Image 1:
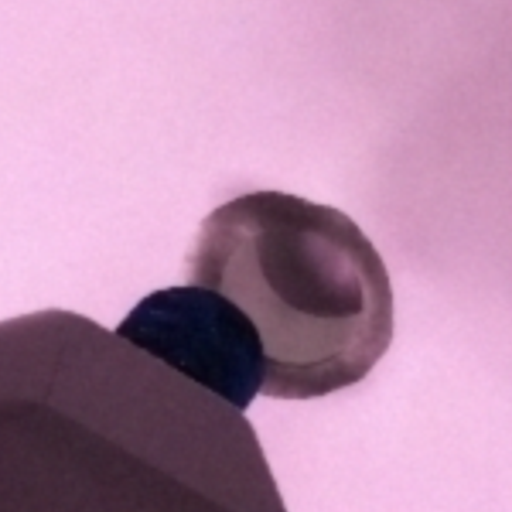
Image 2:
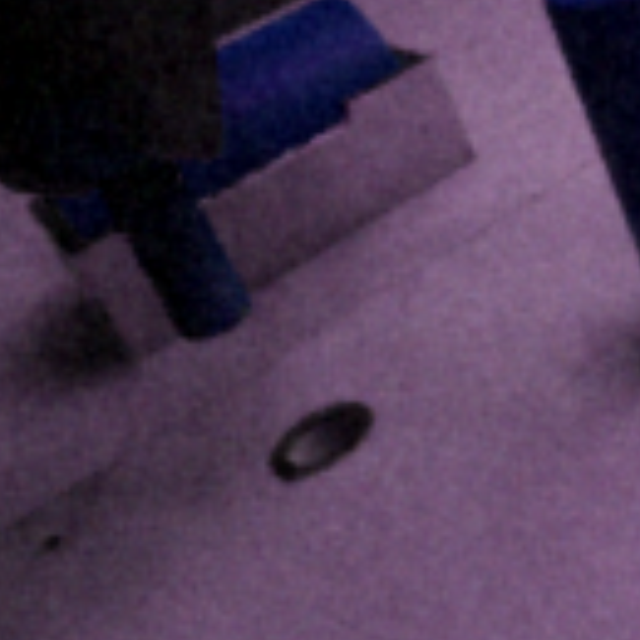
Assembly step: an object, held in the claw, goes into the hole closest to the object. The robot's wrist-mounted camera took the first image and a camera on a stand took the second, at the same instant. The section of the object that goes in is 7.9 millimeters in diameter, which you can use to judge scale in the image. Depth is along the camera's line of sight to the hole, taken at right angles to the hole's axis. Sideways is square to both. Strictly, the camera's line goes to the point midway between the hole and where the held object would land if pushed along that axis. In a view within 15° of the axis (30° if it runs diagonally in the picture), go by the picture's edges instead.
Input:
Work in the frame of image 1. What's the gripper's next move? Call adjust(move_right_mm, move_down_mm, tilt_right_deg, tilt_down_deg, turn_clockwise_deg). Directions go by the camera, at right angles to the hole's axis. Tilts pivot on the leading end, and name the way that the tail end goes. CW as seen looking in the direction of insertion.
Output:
adjust(0.7, 3.4, 1, -1, 0)
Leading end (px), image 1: (193, 353)
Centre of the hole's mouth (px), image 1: (290, 299)
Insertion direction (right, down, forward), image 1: [0.34, -0.34, 0.88]
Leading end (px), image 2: (218, 321)
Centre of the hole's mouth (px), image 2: (321, 438)
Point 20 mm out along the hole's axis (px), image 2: (238, 293)
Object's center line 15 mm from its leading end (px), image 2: (148, 196)
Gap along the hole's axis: 19 mm
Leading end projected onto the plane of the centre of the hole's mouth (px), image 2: (299, 458)
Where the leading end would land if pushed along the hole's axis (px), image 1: (280, 243)
